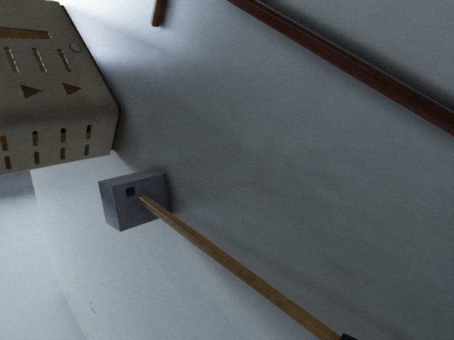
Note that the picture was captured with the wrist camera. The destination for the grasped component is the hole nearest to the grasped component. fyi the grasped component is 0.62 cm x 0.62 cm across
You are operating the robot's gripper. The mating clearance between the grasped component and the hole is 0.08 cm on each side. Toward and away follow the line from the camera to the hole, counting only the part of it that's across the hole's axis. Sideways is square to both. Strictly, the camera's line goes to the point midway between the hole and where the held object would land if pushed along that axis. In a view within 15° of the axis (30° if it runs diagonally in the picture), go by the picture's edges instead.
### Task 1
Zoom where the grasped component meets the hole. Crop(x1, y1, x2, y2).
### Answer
crop(80, 150, 180, 250)
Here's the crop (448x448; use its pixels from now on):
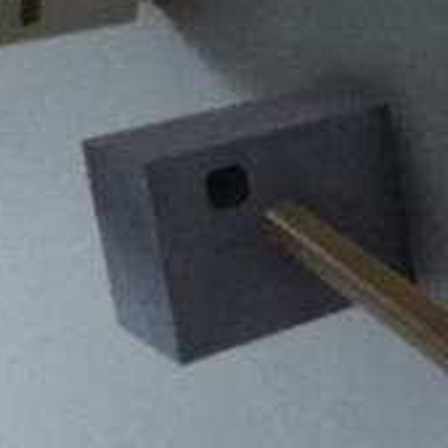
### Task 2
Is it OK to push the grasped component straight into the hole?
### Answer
Not yet. Swing the grasped component's tail end 7 deg toward the top of the picture and 2 deg further from the camera, pivoting on its leading end. Twist it 8 deg clockwise, as seen from its tail end. Shift the grasped component 2.0 mm toward the top of the picture and 6.1 mm nearer to the camera. Then slide it straight in.
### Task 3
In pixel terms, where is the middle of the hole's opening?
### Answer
x=227, y=187
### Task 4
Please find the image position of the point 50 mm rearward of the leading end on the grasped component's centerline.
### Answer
x=398, y=304
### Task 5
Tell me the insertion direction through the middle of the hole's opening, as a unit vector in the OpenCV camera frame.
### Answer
[-0.63, -0.09, 0.77]
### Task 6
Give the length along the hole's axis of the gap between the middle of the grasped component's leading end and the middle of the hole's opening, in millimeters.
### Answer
12.5 mm
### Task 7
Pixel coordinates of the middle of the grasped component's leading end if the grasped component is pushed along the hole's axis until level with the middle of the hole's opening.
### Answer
x=252, y=208
